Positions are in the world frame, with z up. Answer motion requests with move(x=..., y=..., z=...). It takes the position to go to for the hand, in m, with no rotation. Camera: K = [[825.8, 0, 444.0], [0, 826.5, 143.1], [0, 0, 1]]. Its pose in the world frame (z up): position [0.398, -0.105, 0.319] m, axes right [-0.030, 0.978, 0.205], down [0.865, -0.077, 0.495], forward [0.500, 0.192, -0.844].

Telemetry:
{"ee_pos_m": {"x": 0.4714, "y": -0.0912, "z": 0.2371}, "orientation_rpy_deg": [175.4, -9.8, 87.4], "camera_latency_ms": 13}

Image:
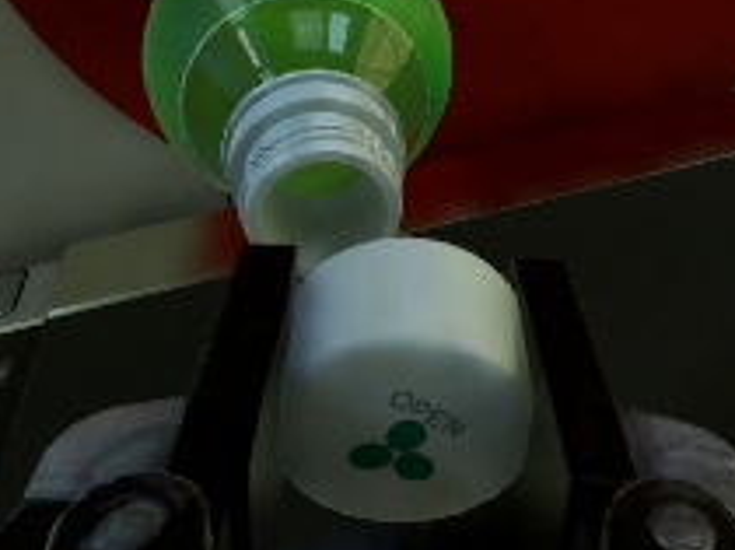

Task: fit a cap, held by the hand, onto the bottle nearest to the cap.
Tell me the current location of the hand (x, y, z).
{"x": 0.4714, "y": -0.0912, "z": 0.2371}
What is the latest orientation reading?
[175.4, -9.8, 87.4]
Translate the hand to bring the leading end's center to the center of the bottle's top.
move(x=0.4757, y=-0.0988, z=0.2053)
